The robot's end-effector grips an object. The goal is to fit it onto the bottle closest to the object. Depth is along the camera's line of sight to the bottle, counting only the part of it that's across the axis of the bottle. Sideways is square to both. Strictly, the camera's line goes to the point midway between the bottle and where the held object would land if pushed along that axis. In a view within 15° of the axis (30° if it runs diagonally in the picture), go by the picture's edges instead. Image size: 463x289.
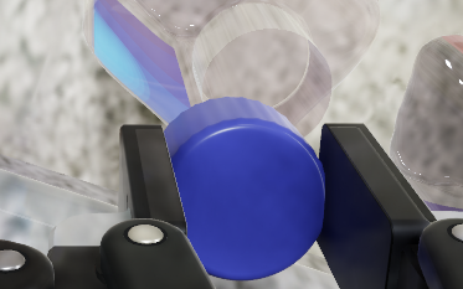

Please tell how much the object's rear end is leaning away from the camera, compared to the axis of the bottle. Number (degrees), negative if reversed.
-6

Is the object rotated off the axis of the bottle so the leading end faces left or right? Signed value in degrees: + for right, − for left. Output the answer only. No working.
-4

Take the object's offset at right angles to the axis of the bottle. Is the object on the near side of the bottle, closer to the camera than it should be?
No

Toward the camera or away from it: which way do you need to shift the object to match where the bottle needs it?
Toward

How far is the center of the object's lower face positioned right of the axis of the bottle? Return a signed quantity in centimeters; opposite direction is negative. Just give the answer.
-1.3

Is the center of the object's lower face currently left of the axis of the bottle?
yes
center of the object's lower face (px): (228, 175)
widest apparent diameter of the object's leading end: 163 px
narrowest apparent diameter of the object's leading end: 153 px
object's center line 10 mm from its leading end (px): (238, 191)
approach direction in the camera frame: [0.03, -0.31, 0.95]
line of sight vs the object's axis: 20°
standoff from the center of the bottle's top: 1.2 cm
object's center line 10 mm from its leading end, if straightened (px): (236, 198)
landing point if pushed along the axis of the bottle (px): (220, 151)
